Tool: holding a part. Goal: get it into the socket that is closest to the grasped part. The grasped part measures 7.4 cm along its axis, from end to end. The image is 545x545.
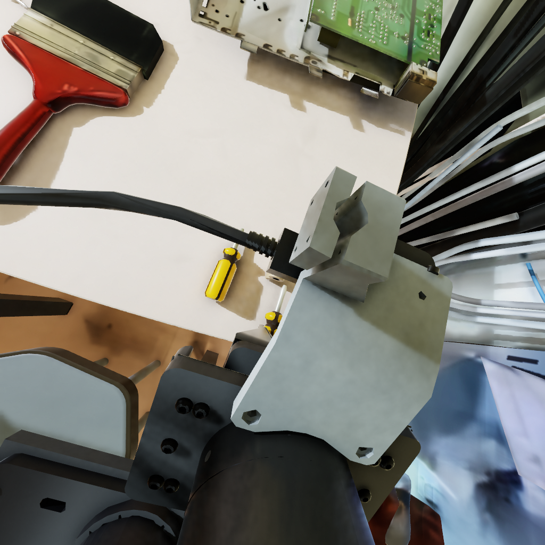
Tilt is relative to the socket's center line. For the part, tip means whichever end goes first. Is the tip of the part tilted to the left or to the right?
The tip is tilted to the left.

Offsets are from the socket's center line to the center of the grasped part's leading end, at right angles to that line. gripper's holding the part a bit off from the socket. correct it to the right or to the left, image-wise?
to the left
